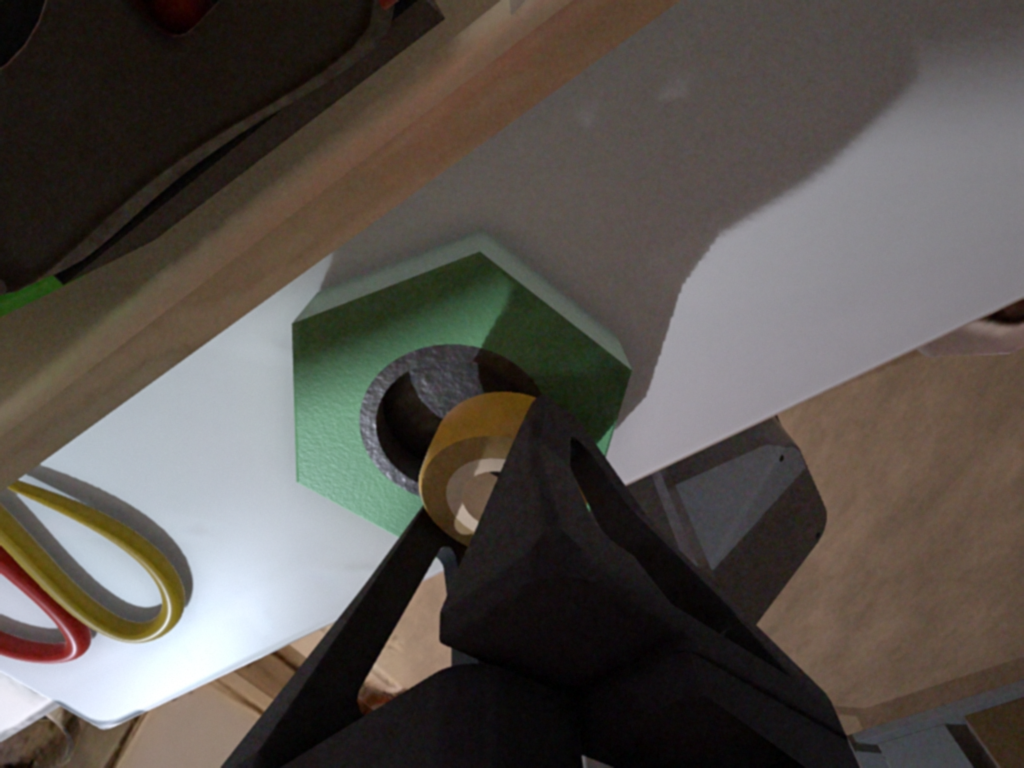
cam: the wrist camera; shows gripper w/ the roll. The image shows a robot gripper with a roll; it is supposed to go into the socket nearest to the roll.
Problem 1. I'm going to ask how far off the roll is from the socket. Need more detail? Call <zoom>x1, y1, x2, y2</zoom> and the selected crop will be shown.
<zoom>310, 300, 700, 690</zoom>
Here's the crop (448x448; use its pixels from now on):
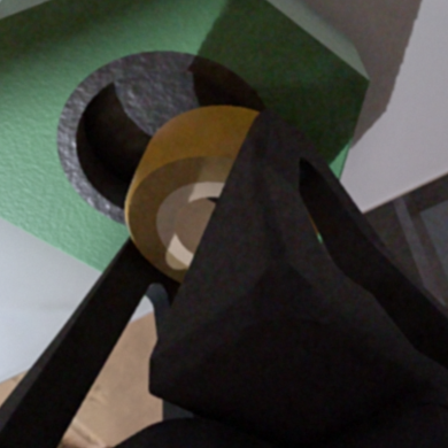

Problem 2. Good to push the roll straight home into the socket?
No. Swing the roll's back end 9° right and 4° to the near side, pivoting on its leading end. Move the roll 15.9 mm left and 3.3 mm to the near side. Then guide it straight in.
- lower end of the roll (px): [231, 176]
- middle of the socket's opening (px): [167, 149]
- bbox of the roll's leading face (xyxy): [144, 102, 320, 241]
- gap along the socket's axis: 5.7 mm
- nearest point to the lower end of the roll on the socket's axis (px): [165, 163]
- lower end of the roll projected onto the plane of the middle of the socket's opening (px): [230, 163]
